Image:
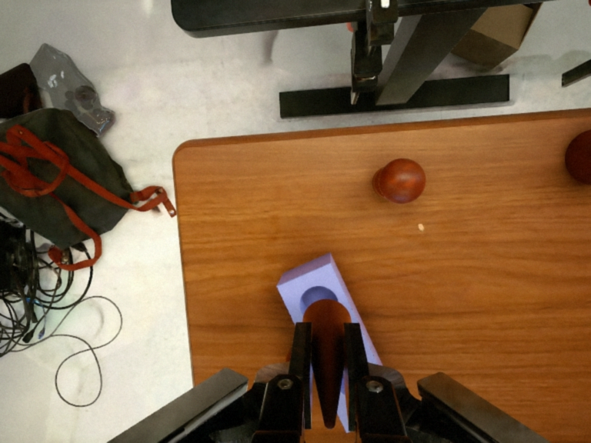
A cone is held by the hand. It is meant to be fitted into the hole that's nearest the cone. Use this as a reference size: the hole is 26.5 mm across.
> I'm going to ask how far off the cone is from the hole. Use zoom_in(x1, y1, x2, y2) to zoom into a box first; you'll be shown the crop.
zoom_in(210, 140, 500, 430)
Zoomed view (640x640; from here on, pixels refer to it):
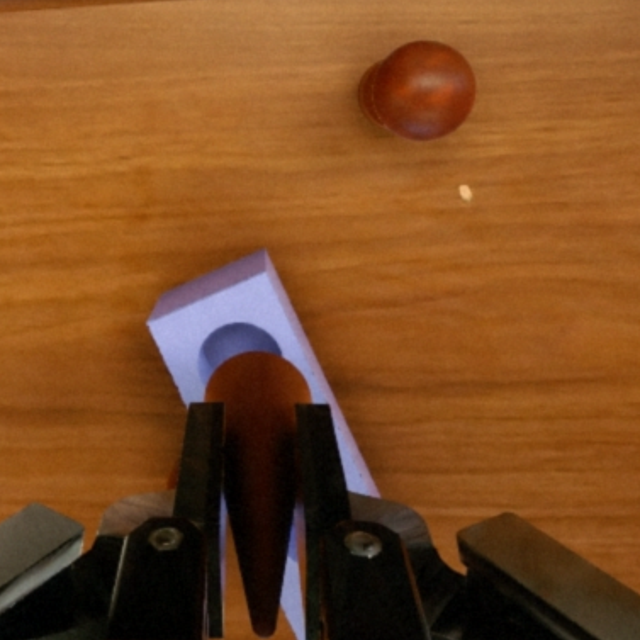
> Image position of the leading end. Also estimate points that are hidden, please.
(257, 403)
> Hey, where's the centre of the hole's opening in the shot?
(240, 364)
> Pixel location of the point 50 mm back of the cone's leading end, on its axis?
(260, 523)
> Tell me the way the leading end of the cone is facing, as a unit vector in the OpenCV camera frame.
[0.08, -0.11, 0.99]
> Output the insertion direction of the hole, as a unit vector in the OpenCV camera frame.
[0.09, -0.10, 0.99]
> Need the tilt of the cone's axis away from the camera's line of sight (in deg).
23°
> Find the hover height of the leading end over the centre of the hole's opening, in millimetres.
56.6 mm
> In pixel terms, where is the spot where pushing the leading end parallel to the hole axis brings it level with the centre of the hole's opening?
(258, 331)
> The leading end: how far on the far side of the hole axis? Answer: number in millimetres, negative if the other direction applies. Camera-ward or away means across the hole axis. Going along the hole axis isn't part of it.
-10.7
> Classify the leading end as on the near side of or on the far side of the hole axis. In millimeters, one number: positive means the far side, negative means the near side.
-10.7
